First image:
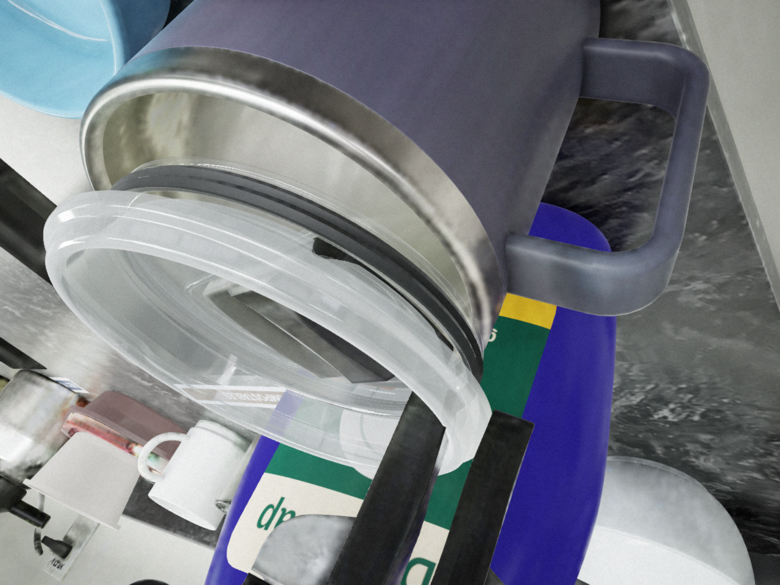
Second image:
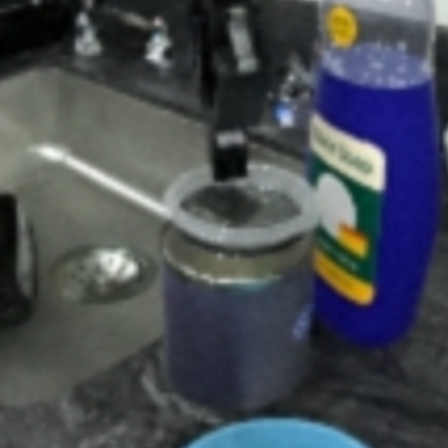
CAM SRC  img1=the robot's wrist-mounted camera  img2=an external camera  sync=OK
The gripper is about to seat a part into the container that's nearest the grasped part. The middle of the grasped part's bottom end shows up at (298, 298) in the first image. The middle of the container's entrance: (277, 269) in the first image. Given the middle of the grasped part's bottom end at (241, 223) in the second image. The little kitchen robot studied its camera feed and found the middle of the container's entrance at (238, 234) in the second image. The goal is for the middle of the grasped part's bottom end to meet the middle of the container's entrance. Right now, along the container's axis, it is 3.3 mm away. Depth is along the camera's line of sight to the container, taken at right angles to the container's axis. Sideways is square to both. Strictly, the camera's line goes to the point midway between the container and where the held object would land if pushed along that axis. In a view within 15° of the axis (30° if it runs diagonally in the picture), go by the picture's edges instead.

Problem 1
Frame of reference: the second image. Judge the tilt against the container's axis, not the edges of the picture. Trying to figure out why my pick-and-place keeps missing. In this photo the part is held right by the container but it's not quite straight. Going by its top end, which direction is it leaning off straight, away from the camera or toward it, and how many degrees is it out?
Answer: Away from the camera, 2°

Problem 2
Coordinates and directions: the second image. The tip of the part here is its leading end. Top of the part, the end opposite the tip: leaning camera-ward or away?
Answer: Away

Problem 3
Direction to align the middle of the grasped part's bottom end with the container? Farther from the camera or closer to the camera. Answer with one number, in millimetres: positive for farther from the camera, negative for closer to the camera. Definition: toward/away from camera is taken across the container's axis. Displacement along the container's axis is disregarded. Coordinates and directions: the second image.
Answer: -6.6

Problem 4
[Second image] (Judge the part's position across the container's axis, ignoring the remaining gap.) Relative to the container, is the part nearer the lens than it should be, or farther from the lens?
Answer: Farther

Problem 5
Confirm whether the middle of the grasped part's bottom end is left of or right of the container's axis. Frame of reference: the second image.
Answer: right

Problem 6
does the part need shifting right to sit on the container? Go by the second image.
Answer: no

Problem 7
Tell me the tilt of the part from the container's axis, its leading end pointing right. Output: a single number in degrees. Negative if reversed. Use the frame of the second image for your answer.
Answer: -3
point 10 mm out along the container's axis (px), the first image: (252, 307)
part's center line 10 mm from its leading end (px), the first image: (276, 339)
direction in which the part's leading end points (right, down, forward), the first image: [0.36, -0.80, 0.47]
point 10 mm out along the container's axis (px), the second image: (238, 219)
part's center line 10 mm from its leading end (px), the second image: (241, 208)
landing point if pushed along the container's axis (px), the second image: (241, 228)
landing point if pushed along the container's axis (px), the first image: (306, 286)
